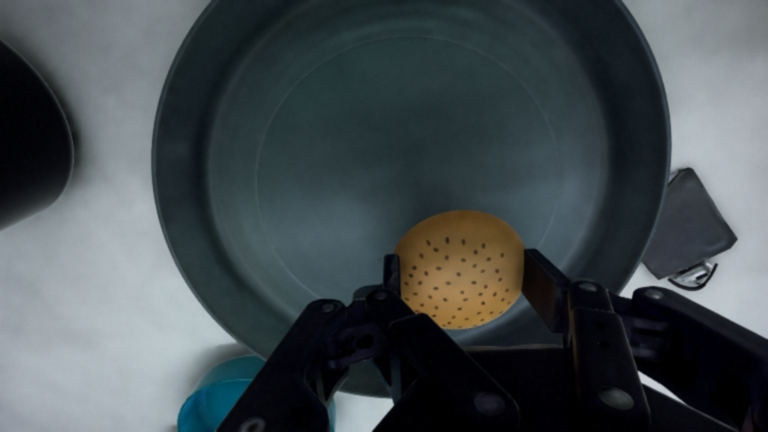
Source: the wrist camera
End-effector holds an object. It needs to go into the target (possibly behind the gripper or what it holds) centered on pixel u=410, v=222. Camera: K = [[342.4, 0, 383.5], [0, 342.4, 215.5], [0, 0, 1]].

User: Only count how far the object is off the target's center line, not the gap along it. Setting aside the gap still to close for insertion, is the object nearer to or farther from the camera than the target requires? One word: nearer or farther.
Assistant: farther
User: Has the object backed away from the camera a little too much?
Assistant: Yes
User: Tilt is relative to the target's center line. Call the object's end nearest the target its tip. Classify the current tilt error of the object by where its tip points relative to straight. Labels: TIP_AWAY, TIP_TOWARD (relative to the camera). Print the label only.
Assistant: TIP_TOWARD
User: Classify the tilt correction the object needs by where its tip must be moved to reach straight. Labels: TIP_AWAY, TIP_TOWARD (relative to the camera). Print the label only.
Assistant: TIP_AWAY
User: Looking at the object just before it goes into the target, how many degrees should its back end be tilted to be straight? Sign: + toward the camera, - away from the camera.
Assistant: +4°
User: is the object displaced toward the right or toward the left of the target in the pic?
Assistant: toward the right
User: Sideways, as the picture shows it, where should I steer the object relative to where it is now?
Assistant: Further left
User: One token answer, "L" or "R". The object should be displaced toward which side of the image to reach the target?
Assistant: L
